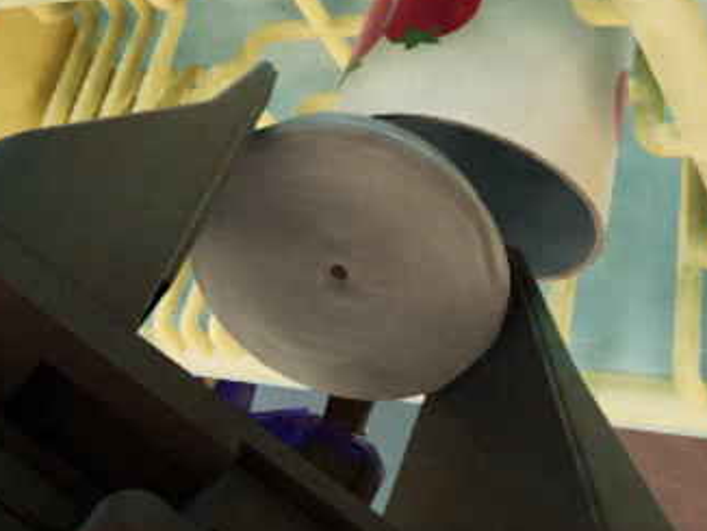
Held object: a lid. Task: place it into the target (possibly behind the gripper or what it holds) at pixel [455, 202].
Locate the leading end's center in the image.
(352, 235)

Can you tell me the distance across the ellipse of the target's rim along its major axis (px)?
285 px

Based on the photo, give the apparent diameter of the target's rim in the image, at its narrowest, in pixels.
140 px

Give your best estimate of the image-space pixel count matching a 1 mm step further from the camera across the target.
3.3

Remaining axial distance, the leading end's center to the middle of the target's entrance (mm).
11 mm

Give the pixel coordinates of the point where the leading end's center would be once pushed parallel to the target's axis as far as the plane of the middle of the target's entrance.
(373, 171)

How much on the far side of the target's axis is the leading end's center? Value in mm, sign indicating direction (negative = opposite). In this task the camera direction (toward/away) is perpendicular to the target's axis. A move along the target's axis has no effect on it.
-1

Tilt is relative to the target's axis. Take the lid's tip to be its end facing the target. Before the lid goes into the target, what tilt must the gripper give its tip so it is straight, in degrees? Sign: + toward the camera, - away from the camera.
+22.8°

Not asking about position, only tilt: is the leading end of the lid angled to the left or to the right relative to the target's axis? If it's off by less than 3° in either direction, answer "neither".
neither

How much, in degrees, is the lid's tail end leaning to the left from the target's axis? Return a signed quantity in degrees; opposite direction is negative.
-0.5
